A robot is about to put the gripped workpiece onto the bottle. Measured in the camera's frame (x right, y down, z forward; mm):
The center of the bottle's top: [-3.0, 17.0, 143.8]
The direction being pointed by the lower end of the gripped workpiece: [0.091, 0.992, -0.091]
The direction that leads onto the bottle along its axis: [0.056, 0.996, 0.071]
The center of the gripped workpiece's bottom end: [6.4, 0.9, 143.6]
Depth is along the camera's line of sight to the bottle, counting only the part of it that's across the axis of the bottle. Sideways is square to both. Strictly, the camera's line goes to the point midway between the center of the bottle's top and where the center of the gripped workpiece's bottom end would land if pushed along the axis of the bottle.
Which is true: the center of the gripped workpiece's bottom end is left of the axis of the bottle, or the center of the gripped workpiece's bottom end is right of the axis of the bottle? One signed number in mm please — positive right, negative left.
+10.3
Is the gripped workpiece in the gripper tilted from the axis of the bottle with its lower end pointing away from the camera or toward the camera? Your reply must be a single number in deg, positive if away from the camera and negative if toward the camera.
-9
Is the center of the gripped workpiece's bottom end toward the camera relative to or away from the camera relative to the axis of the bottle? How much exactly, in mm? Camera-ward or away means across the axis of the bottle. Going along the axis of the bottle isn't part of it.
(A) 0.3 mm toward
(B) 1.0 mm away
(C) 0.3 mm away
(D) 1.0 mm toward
B
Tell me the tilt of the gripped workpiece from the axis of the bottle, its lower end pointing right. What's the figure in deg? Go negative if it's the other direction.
+2
